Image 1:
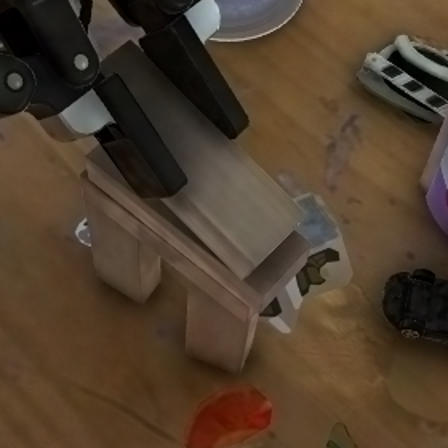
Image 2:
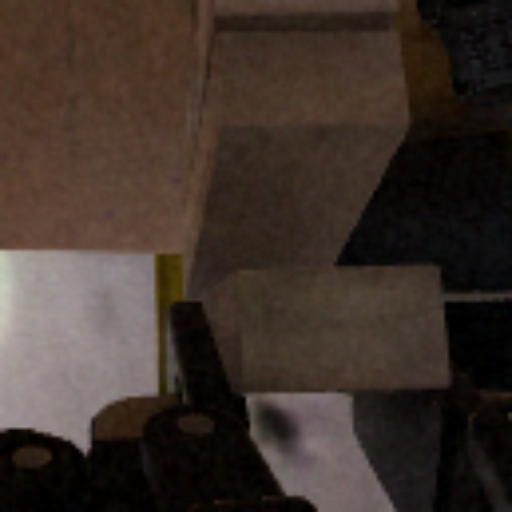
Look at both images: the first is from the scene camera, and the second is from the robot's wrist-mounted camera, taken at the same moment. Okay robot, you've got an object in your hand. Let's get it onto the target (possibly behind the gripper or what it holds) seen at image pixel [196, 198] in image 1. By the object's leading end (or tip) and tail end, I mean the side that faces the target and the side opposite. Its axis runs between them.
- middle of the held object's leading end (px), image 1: [180, 169]
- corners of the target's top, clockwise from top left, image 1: [82, 155], [136, 108], [314, 243], [263, 298]
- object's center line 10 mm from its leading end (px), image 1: [187, 155]
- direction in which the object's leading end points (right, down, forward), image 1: [-0.26, 0.32, 0.91]
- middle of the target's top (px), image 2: [275, 233]
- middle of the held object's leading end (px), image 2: [279, 294]
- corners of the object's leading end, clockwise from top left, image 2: [174, 313], [234, 269], [441, 263], [307, 309]
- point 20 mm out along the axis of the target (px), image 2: [284, 354]
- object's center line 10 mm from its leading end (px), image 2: [283, 360]
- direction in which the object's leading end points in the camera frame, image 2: [-0.03, -0.98, 0.20]
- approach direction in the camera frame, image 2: [0.00, -0.91, 0.42]
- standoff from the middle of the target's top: 12 mm
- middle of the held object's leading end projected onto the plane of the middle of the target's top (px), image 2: [273, 219]
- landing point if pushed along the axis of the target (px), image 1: [180, 190]
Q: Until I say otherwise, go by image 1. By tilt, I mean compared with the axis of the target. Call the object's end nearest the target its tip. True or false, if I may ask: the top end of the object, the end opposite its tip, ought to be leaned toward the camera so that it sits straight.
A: False
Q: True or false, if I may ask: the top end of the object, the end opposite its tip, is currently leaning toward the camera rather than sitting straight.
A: True
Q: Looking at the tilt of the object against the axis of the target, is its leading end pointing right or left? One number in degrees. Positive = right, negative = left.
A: -11
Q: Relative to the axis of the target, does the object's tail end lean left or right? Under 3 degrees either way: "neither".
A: right
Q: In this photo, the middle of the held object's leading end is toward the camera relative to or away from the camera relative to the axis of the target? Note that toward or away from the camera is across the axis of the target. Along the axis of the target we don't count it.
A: away
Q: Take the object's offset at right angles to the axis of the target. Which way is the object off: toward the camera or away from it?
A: Away from the camera, 3 mm.
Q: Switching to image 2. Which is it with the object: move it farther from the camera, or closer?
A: Move it farther from the camera, 6 mm.
